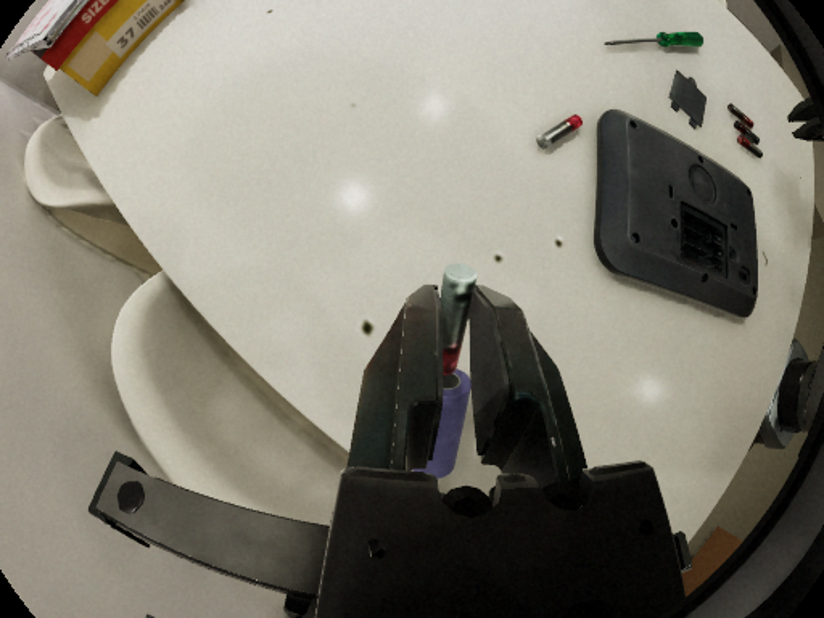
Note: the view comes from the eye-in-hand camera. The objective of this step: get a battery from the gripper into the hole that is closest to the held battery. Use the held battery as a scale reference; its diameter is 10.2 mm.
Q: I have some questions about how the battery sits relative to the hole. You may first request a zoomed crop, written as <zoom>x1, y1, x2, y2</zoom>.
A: <zoom>360, 230, 530, 400</zoom>
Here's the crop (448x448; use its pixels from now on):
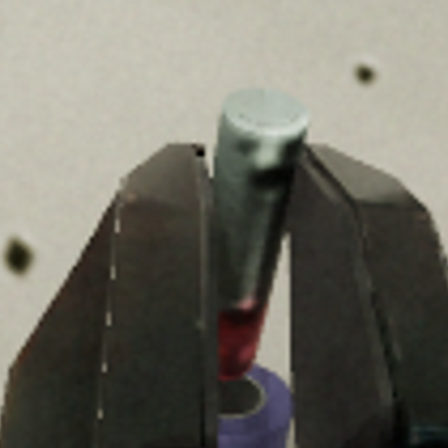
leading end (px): (219, 361)
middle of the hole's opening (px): (221, 392)
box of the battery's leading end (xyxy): [185, 335, 253, 387]
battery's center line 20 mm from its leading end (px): (238, 262)
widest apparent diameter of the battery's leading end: 68 px
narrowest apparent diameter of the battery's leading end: 51 px
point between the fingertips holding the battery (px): (254, 159)
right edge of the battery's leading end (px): (253, 366)
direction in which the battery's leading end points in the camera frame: [-0.06, 0.77, 0.64]
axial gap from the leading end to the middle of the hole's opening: 5.6 mm
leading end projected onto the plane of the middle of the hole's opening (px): (215, 392)

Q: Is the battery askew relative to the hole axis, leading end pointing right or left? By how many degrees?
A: 2 deg left

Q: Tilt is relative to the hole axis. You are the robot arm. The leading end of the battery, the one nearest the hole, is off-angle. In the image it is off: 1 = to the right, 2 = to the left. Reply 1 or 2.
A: 2

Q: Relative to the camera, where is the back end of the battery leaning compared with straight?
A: Toward the camera

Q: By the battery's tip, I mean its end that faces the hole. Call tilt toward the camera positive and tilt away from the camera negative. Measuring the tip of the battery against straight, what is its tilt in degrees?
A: -17°
